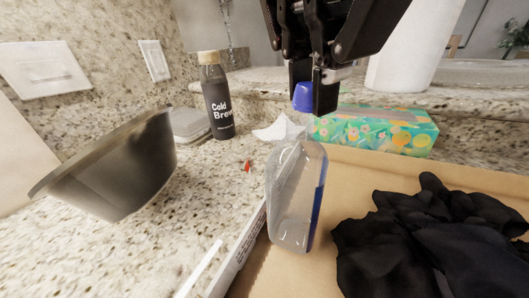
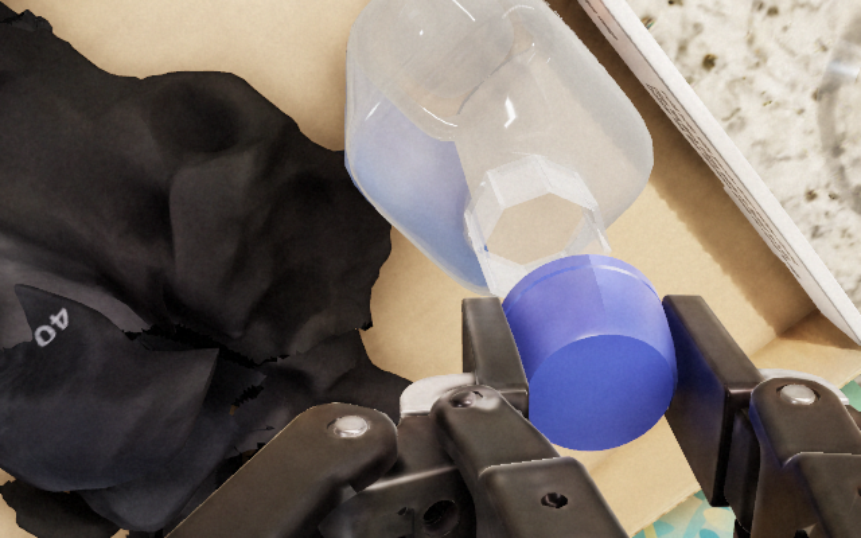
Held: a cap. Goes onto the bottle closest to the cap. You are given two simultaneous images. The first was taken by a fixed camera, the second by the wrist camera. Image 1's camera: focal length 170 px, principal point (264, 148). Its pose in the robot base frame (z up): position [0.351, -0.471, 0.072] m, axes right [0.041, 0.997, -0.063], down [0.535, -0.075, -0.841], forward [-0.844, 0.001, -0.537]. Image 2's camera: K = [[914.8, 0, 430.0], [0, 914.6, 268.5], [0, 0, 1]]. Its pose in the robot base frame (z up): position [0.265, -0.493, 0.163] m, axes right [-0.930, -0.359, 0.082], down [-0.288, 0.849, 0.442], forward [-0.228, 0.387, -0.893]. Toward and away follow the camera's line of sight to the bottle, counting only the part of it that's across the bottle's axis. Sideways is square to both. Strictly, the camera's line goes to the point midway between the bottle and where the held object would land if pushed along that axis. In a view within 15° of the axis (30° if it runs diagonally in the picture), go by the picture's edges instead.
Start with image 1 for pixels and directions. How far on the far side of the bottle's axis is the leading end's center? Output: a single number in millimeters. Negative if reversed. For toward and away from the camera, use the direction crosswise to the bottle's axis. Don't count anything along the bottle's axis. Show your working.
Image 1: leading end at (308, 108), bottle at (299, 118)
Image 2: leading end at (577, 324), bottle at (543, 249)
Let g be the gap along the axis, d the offset away from image 1's camera, and s the offset to the right in image 1
s ≈ 7.2 mm
In image 1 it looks 9.8 mm out along the axis: 0.92 g + 0.39 d - 0.01 s = 9.8
In image 2 it looks 15.4 mm out along the axis: 0.46 g + 0.77 d + 0.43 s = 15.4
Solving: g = 5.3 mm, d = 12.8 mm
So: +12.8
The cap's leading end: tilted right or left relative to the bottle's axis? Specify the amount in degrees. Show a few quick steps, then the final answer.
Leading end at (308, 108)
20 mm back along its center line: (311, 86)
If it were straight, that would be at (310, 86)
The difference has a component of 1.9 px right
At about 1.18 px/mm, that's 1.9 / 1.18 = 1.6 mm
Its back end leans asin(1.6 / 20) = 5° that way, so its leading end points left
So: Left, 5 deg
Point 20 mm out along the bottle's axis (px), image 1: (300, 96)
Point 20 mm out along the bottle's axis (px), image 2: (566, 299)
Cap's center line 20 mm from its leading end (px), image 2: (598, 389)
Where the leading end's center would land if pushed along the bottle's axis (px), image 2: (570, 310)
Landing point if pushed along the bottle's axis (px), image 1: (307, 113)
